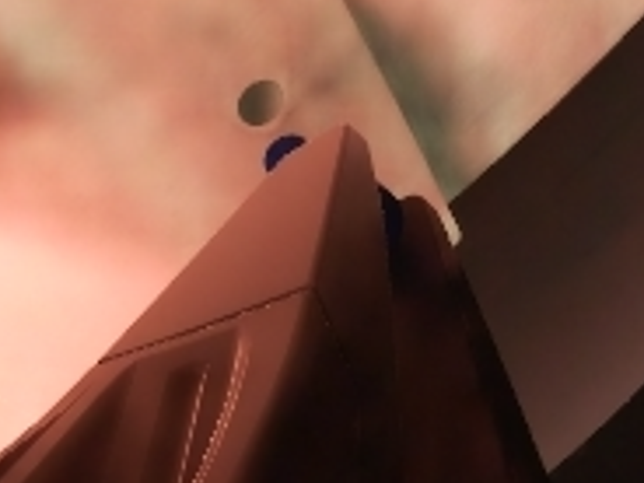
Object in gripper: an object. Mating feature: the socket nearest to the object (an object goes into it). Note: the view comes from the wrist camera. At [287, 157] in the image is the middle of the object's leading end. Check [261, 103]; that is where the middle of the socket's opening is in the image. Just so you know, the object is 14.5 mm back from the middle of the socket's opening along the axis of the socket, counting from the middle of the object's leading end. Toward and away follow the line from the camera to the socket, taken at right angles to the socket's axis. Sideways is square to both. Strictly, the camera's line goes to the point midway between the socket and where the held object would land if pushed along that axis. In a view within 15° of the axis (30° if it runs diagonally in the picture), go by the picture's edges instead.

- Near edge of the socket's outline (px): [247, 87]
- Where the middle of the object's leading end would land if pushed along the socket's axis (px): [252, 116]
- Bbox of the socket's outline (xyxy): [238, 80, 284, 125]
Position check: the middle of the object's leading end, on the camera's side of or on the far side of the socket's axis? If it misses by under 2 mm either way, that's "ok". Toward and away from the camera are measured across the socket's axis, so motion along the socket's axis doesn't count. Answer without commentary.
ok
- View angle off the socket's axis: 36°
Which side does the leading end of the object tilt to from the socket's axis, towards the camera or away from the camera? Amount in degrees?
Can't tell exactly from this view: probably between 8° towards and 23° away. I'd look again from closer, or from another side.
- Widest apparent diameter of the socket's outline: 50 px
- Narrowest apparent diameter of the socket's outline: 40 px
